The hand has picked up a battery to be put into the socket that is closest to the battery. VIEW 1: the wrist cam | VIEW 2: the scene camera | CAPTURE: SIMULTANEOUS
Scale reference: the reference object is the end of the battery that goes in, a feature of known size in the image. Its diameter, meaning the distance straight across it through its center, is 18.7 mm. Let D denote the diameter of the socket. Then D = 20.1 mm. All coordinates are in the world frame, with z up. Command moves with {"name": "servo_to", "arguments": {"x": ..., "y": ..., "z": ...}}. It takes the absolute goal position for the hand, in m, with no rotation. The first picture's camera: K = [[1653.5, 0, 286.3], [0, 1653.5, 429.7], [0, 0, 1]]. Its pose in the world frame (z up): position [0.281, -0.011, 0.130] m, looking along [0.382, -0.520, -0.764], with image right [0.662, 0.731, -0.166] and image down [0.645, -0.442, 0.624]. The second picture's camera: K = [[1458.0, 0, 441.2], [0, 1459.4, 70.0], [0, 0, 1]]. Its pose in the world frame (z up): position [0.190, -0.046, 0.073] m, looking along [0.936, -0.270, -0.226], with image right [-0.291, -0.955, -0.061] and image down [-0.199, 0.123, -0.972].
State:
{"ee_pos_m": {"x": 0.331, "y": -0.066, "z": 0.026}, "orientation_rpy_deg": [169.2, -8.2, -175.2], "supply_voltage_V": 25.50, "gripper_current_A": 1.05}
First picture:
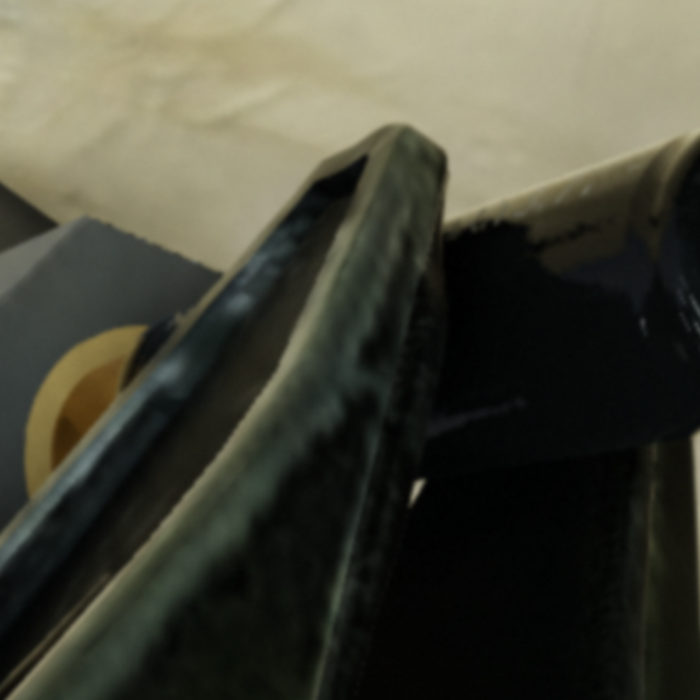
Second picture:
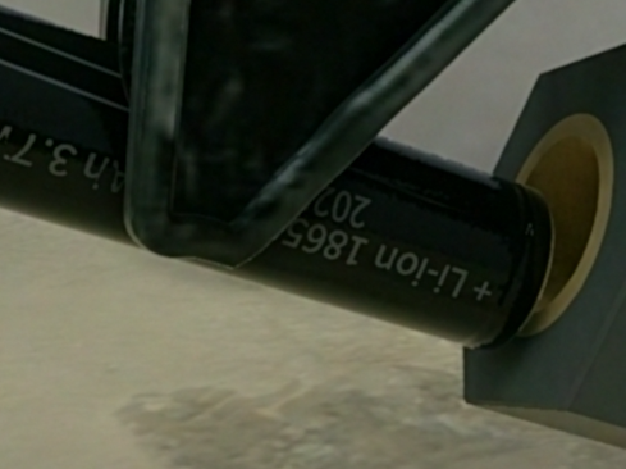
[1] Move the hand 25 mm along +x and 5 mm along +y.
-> {"name": "servo_to", "arguments": {"x": 0.356, "y": -0.061, "z": 0.026}}
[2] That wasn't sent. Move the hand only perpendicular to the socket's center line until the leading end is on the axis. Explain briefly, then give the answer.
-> Now at {"x": 0.331, "y": -0.066, "z": 0.026}
Move by {"x": 0.000, "y": -0.003, "z": 0.006}
x: 0.331 + 0.000 = 0.331
y: -0.066 - 0.003 = -0.069
z: 0.026 + 0.006 = 0.032
So: {"name": "servo_to", "arguments": {"x": 0.331, "y": -0.069, "z": 0.032}}
